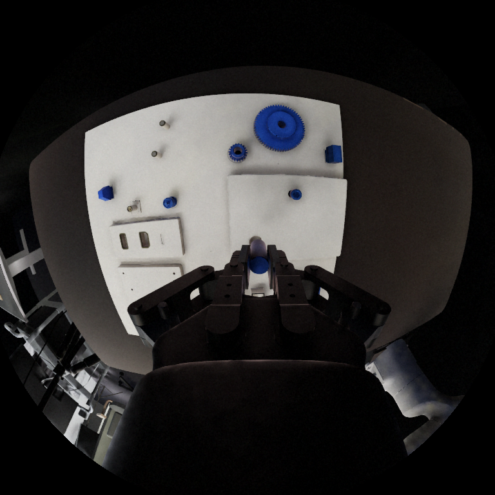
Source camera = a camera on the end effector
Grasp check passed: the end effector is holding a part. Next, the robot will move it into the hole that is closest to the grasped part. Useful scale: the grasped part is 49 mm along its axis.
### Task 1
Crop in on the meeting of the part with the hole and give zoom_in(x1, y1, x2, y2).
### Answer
zoom_in(190, 180, 290, 280)
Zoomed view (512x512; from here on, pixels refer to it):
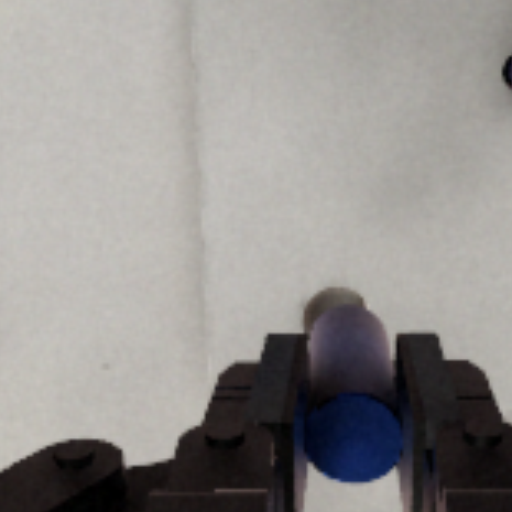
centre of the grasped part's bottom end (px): x=349, y=341
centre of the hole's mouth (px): x=337, y=321
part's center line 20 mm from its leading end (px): x=351, y=374
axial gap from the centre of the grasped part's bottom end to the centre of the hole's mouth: 32.6 mm
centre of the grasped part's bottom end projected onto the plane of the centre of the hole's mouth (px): x=335, y=296

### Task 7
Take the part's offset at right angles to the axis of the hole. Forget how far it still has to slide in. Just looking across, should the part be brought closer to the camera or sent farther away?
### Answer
farther away

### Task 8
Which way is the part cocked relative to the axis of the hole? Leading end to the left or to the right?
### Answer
right

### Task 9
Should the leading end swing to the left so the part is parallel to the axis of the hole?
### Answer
yes
